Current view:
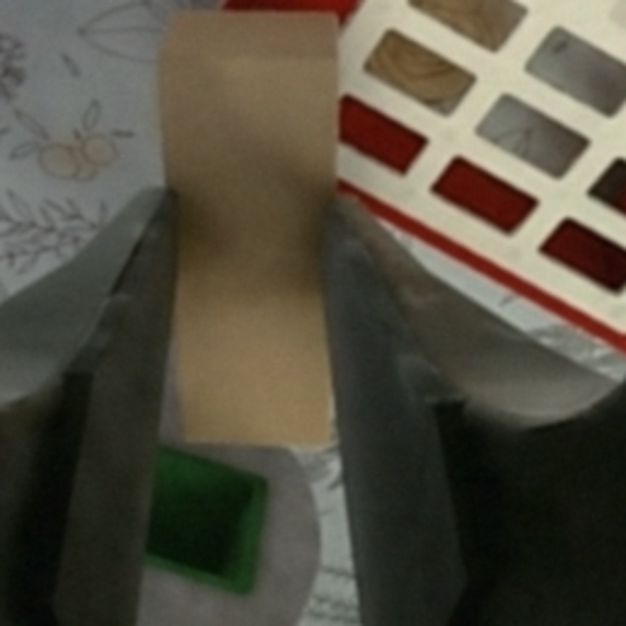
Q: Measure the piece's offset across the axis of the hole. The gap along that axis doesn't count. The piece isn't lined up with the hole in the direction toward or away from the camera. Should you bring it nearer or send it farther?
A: Nearer
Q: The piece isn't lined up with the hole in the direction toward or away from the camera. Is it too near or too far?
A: Too far
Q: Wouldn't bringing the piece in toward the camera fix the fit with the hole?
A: Yes
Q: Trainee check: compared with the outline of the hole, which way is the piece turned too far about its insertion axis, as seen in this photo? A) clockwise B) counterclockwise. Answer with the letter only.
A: B
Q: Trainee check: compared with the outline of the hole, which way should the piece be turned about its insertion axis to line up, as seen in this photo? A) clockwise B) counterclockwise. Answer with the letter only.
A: A
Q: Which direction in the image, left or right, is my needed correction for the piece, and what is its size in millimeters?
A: Left, 11 mm
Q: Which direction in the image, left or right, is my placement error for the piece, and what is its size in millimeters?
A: Right, 11 mm
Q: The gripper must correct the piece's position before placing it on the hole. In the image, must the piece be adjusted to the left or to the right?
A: To the left
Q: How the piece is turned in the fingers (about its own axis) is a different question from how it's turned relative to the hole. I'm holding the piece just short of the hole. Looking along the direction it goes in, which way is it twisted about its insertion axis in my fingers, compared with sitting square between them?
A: Clockwise
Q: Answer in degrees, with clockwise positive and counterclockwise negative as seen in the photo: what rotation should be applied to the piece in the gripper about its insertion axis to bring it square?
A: -4°
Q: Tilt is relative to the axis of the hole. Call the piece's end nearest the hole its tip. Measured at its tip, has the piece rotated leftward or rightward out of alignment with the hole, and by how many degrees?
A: Rightward, 15°
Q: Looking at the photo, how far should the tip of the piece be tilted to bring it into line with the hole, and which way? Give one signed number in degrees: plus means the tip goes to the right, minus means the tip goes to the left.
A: -15°
